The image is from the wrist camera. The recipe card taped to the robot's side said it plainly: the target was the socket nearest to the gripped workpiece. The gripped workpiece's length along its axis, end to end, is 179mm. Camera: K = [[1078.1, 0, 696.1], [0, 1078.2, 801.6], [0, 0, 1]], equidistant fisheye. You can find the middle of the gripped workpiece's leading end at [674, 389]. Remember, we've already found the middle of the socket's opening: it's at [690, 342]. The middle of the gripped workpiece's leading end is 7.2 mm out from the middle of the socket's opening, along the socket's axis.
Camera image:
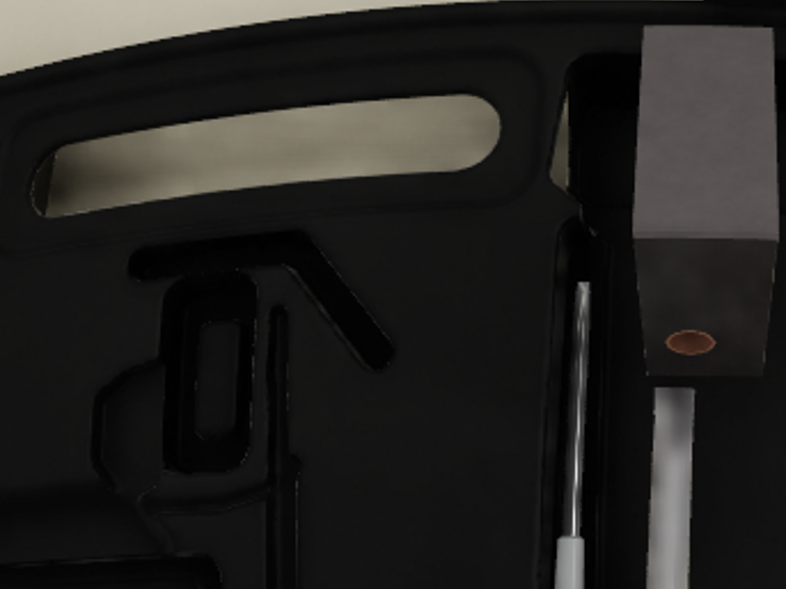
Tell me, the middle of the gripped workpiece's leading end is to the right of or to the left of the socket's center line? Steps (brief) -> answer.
Leading end at [674, 389], socket at [690, 342]
Gap along the axis ≈ 7.2 mm
Pushed straight in, it lands at [675, 342]
Its miss has a component of 14.6 px to the left
Scale that way ≈ 7.56 px/mm
Offset = 14.6 / 7.56 = 1.9 mm
Final answer: Left
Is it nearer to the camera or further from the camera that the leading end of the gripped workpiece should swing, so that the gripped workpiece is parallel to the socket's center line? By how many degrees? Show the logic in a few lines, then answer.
Leading end at [674, 389]
20 mm back along its center line: [669, 528]
If it were straight, that would be at [671, 531]
The difference has a component of 3.1 px nearer to the camera
At about 2.68 px/mm, that's 3.1 / 2.68 = 1.2 mm
Its rear end leans asin(1.2 / 20) = 3° that way, so its leading end points further from the camera
Final answer: Nearer, 3°
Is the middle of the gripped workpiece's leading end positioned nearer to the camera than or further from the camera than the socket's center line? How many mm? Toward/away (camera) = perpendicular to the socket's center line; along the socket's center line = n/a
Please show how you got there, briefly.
Leading end at [674, 389], socket at [690, 342]
Gap along the axis ≈ 7.2 mm
Pushed straight in, it lands at [675, 342]
Its miss has a component of 0.3 px further from the camera
Scale that way ≈ 3.62 px/mm
Offset = 0.3 / 3.62 = 0.1 mm
Final answer: Further, 0.1 mm
